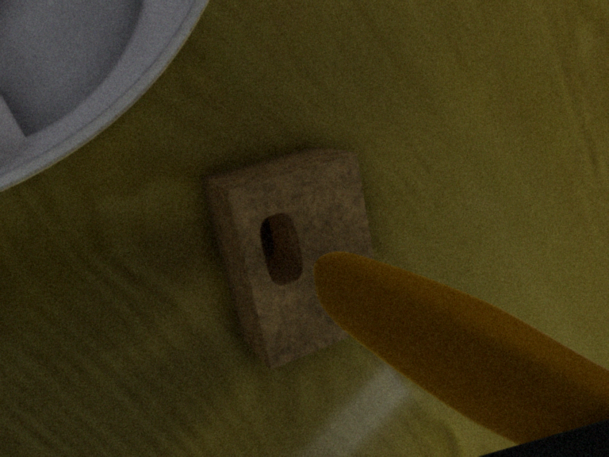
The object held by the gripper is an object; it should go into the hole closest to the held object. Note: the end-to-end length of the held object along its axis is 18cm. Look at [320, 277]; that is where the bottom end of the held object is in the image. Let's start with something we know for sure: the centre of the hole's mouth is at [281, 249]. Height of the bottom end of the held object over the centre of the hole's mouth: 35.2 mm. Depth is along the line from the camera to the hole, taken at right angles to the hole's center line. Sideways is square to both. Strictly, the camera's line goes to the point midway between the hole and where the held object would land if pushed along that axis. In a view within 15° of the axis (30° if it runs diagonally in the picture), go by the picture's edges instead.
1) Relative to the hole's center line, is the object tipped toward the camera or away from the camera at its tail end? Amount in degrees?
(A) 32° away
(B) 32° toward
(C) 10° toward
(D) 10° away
D
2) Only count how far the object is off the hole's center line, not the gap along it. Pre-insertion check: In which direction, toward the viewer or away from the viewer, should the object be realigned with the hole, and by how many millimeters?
Away from the viewer, 4.4 mm
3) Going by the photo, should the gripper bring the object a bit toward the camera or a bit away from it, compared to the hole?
A bit away from the camera, 4.4 mm.
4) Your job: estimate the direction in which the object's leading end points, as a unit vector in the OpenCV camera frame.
[-0.55, -0.24, 0.80]
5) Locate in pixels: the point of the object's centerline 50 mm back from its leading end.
[490, 368]
